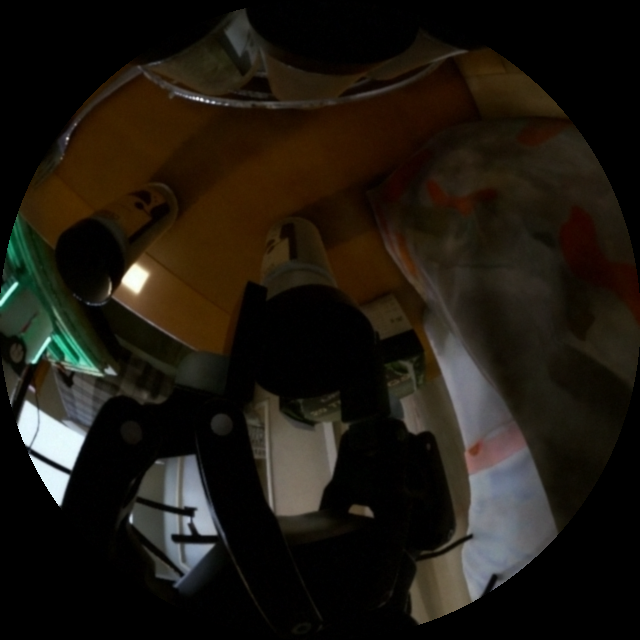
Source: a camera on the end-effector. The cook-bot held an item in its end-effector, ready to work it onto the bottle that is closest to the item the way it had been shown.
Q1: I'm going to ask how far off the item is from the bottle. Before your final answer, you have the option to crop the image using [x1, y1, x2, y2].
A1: [200, 130, 460, 390]
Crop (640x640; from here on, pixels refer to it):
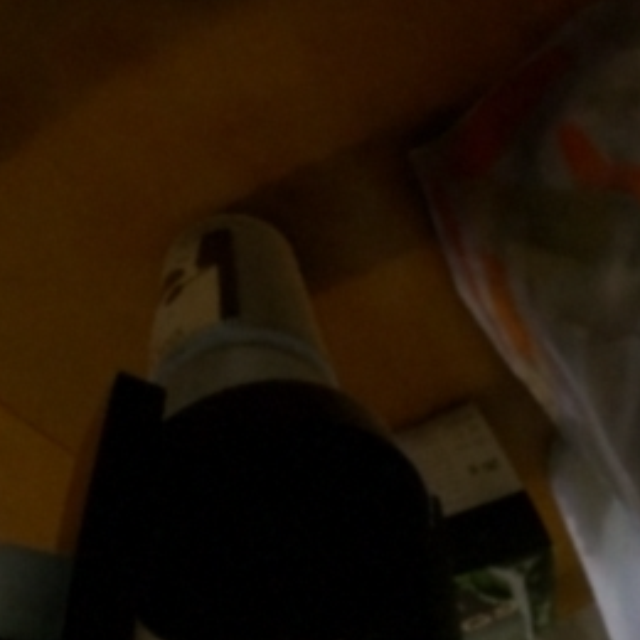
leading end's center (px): (265, 512)
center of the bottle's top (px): (243, 420)
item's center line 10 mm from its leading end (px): (280, 557)
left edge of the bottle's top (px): (144, 432)
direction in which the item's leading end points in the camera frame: [-0.25, -0.56, 0.79]
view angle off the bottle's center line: 40°
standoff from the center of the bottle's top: 35.0 mm
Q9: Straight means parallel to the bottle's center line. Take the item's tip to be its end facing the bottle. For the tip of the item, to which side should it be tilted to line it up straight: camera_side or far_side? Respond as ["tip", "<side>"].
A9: ["tip", "camera_side"]
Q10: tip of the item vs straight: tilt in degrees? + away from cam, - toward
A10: +9°
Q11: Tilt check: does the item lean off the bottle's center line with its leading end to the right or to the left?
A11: left
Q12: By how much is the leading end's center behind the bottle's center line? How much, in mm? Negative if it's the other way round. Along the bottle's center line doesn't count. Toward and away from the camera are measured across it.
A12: -10.6
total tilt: 12°
